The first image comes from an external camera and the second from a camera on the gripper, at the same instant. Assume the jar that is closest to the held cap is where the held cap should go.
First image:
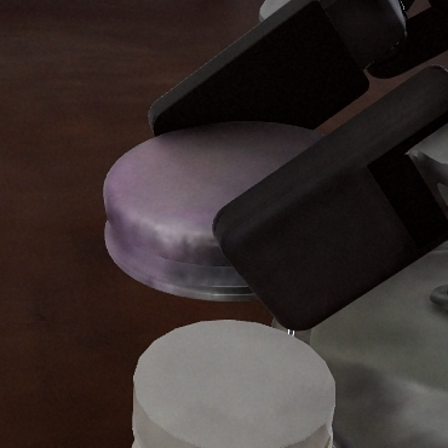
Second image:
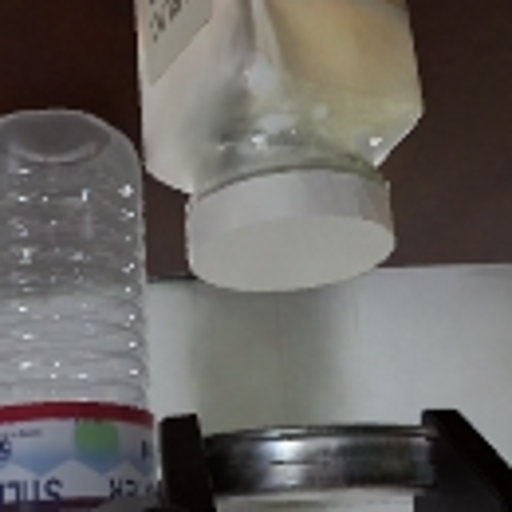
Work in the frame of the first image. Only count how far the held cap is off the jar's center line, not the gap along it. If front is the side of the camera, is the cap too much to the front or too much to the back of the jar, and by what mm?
Too much to the front, 1.1 mm.

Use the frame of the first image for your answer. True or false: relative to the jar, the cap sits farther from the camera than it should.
False

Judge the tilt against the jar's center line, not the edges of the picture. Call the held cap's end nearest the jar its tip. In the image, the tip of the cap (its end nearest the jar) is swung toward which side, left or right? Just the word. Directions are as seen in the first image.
right

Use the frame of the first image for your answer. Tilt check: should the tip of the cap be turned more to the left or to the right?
left
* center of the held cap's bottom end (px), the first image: (236, 227)
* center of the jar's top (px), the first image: (234, 379)
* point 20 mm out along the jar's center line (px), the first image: (241, 292)
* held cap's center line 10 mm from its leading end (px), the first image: (234, 173)
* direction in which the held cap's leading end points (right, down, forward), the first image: [0.07, 0.86, 0.51]
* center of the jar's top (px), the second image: (291, 257)
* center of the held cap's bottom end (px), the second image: (310, 436)
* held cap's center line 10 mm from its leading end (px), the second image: (314, 492)
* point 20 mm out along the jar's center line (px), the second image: (302, 359)
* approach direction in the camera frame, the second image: [-0.05, -0.95, 0.31]
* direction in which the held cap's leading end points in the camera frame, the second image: [-0.02, -0.98, 0.22]
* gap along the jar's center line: 33.8 mm
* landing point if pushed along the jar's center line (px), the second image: (292, 261)
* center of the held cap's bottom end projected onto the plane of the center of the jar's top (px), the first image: (224, 382)
